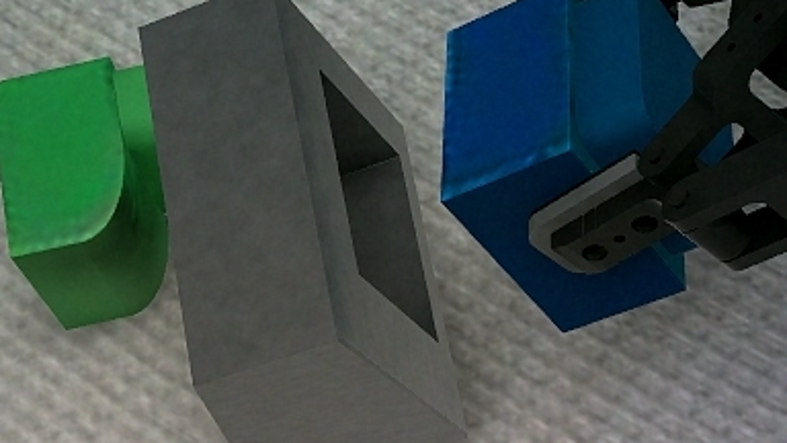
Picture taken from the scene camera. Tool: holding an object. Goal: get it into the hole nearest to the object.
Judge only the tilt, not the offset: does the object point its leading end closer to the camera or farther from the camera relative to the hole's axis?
Farther

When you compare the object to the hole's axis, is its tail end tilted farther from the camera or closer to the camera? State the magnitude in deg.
Closer, 11.8°

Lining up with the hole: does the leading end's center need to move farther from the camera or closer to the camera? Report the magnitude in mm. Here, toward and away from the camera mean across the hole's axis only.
Can't tell exactly from this view: probably between 18.0 mm farther and 29.0 mm farther. A closer look or another angle would help.

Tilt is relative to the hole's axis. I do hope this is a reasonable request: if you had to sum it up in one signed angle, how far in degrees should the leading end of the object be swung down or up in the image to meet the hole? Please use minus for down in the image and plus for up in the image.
+3.1°

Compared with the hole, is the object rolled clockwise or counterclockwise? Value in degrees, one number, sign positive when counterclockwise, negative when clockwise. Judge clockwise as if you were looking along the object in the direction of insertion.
-20.0

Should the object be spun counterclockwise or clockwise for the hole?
Counterclockwise
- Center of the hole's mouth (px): [380, 210]
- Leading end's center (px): [504, 183]
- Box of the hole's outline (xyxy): [318, 67, 438, 343]
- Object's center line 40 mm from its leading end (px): [634, 131]
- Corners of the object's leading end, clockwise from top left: [446, 31], [560, 167], [562, 334], [439, 202]
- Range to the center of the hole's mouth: 53.6 cm
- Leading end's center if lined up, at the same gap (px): [513, 165]
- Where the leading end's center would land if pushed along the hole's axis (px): [367, 229]
